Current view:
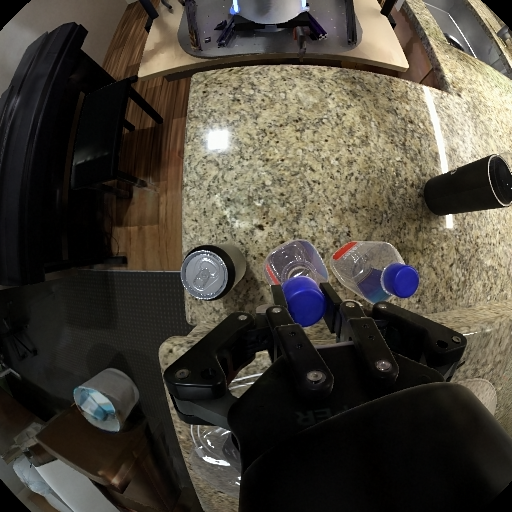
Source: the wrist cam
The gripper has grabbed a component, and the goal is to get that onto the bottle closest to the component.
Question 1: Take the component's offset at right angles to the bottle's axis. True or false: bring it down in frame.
False
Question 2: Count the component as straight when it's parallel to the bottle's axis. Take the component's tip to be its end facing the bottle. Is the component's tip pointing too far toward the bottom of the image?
No
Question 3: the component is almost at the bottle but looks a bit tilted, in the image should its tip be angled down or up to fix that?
its tip should be angled down.
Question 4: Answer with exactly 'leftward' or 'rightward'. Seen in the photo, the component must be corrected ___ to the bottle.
rightward
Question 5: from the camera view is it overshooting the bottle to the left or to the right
to the left
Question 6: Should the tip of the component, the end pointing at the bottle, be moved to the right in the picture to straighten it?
Yes
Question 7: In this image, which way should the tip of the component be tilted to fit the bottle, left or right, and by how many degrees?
Right, 5 degrees
